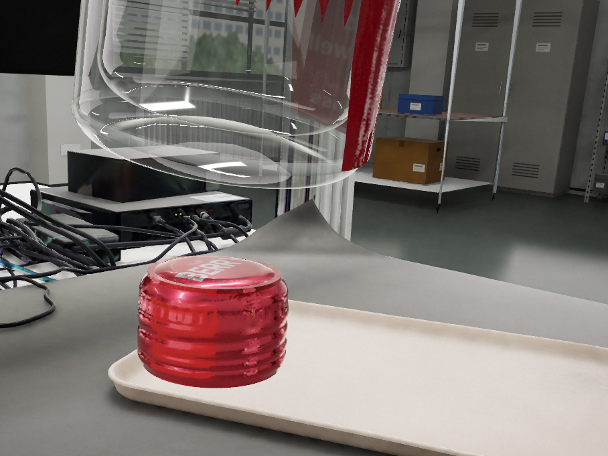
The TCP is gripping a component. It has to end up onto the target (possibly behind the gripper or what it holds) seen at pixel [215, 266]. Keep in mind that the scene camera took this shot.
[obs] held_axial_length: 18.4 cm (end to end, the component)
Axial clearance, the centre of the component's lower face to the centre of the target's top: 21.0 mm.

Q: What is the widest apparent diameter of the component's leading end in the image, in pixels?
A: 275
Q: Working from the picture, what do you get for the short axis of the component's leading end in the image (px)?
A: 68
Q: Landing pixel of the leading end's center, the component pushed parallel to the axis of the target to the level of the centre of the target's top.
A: (216, 260)
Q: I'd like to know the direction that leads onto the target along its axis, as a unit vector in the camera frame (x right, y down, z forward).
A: [-0.05, 0.96, 0.28]
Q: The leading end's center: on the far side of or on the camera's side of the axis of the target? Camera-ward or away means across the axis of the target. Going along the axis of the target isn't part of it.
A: far side
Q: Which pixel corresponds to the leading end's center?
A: (219, 149)
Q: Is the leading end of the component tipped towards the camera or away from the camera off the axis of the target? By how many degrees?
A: 9° away
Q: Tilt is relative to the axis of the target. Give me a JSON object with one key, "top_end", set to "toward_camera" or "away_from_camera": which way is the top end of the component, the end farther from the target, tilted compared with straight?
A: {"top_end": "toward_camera"}
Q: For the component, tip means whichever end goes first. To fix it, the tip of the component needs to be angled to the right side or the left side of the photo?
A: It needs to be angled to the right side.
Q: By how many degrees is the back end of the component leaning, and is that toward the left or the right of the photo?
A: 6°, toward the right.
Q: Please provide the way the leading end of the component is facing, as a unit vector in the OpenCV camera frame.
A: [-0.17, 0.89, 0.42]
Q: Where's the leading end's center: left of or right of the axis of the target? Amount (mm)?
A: 0.2 mm right
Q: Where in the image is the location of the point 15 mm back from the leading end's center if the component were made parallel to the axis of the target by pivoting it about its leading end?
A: (222, 64)
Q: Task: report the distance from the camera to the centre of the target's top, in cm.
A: 13.9 cm
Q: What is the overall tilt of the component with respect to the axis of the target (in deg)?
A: 11
